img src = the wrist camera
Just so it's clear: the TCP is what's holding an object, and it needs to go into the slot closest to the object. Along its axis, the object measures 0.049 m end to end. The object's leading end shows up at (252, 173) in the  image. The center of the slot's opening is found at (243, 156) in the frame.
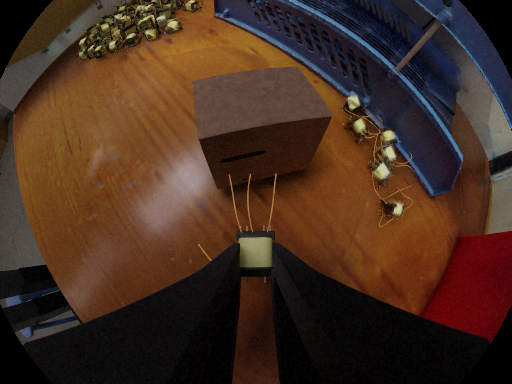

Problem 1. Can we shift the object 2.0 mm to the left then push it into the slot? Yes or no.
No. Tilt the object's rear end 15° to the right, pivoting on its leading end. Then make that move, and guide it straight in.
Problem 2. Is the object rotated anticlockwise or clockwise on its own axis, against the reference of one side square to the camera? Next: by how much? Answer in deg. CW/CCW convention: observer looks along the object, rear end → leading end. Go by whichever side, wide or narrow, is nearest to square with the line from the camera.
2° anticlockwise
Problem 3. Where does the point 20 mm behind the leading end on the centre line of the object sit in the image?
(252, 215)
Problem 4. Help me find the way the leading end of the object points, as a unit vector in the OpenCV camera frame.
[-0.01, -0.93, 0.37]
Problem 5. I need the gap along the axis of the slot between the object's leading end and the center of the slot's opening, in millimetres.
10.7
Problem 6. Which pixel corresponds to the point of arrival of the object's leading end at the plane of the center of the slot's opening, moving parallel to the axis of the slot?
(247, 155)
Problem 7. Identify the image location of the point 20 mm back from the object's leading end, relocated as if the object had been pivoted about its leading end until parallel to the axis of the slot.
(264, 213)
